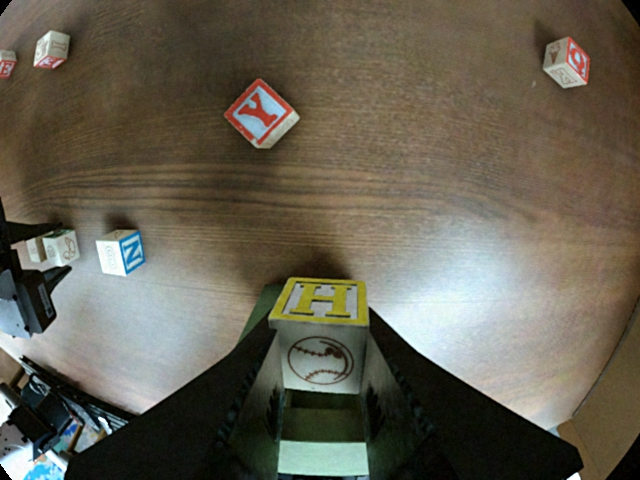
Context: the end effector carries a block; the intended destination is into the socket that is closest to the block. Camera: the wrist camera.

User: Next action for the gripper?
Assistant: Turn the block 5 deg counterclockwise, as seen from its rear end. Move the block 7.7 mm away from the camera. Then guide it straight in.

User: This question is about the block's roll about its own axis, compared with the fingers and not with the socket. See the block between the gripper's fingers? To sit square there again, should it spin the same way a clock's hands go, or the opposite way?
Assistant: It should spin the opposite way to a clock's hands, by 8°.

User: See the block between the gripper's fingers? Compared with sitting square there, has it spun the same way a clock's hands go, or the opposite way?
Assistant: It has spun the same way as a clock's hands, by 8°.

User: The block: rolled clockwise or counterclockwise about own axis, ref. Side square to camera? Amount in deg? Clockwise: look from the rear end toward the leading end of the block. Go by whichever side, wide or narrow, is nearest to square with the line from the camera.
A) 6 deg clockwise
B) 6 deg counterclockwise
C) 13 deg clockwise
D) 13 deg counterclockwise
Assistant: A
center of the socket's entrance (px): (321, 383)
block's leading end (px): (322, 364)
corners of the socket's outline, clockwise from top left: (292, 359), (353, 361), (357, 409), (283, 406)
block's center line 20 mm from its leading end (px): (322, 322)
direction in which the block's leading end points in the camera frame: [0.00, 0.96, 0.30]
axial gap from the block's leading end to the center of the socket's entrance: 20.0 mm
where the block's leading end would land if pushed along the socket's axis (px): (322, 395)
